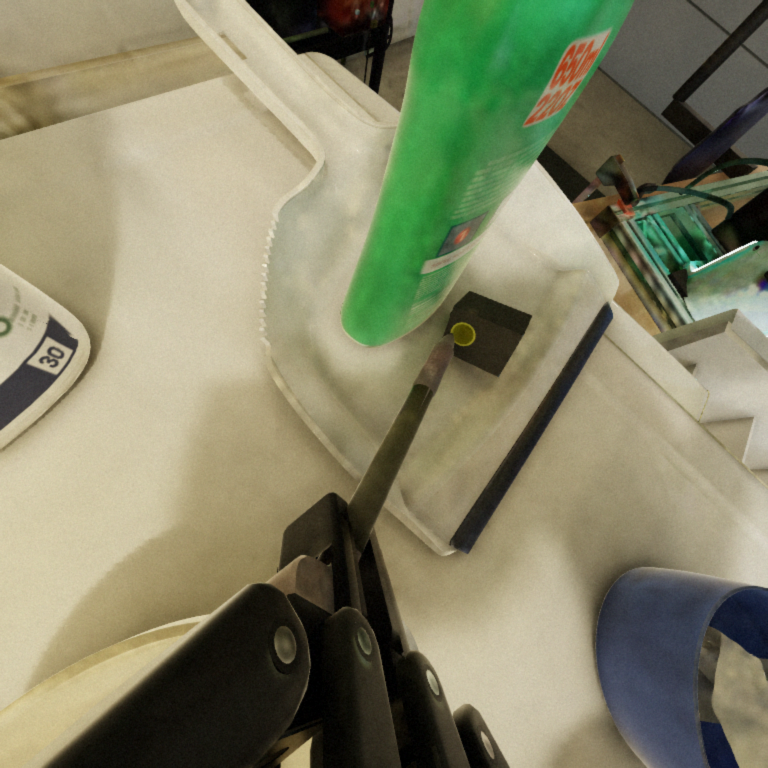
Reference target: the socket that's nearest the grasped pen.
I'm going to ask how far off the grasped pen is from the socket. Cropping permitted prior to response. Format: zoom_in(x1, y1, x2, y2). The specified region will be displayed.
zoom_in(400, 280, 500, 380)
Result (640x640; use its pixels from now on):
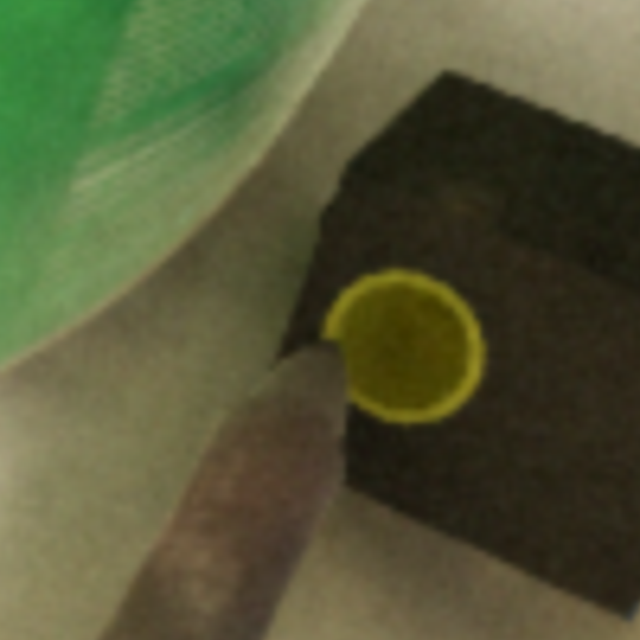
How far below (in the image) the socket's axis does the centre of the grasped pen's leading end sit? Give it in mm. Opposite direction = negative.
-2.6
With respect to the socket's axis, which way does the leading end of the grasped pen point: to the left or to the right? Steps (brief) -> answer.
Leading end at (328, 350)
30 mm back along its center line: (222, 562)
If it were straight, that would be at (185, 510)
The difference has a component of 40.9 px to the right
At about 12.9 px/mm, that's 40.9 / 12.9 = 3.2 mm
Its back end leans asin(3.2 / 30) = 6° that way, so its leading end points to the left
Final answer: left
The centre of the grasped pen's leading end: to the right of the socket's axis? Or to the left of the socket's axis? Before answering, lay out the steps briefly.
Leading end at (328, 350), socket at (401, 348)
Gap along the axis ≈ 8.7 mm
Pushed straight in, it lands at (363, 311)
Its miss has a component of 44.6 px to the left
Scale that way ≈ 11.14 px/mm
Offset = 44.6 / 11.14 = 4.0 mm
Final answer: left
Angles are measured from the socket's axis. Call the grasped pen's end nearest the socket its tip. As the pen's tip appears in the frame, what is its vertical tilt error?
Tip tilted up
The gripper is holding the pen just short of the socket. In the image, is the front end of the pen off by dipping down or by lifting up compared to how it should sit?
up
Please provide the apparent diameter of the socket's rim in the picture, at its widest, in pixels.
139 px
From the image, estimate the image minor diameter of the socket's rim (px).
125 px
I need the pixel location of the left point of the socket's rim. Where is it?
(335, 332)
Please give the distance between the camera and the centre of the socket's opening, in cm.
17.0 cm
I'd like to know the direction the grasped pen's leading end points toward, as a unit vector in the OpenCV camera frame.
[0.42, -0.64, 0.64]
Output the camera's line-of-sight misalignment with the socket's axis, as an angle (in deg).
29°
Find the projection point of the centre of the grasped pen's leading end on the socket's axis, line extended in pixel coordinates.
(368, 389)
